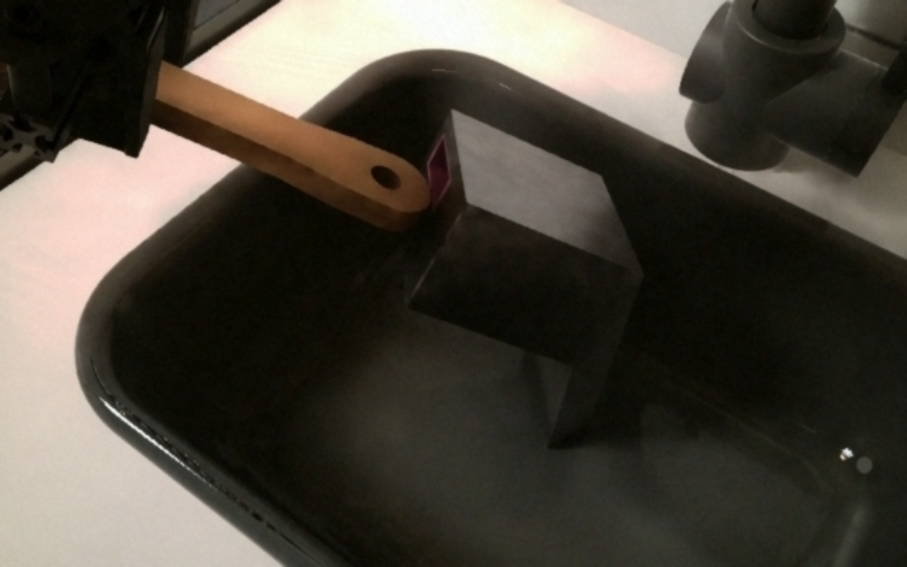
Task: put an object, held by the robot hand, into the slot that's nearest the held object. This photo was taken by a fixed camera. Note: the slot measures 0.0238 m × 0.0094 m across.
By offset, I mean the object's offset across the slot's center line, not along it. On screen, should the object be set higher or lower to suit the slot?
higher
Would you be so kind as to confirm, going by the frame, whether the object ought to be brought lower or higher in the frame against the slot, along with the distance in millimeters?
Higher, 10.3 mm
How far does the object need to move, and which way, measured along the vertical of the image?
10.3 mm toward the top
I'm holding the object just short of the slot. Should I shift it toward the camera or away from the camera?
I should shift it away from the camera.
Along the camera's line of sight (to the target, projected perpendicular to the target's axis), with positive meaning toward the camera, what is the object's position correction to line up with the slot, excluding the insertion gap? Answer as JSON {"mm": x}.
{"mm": -5.1}
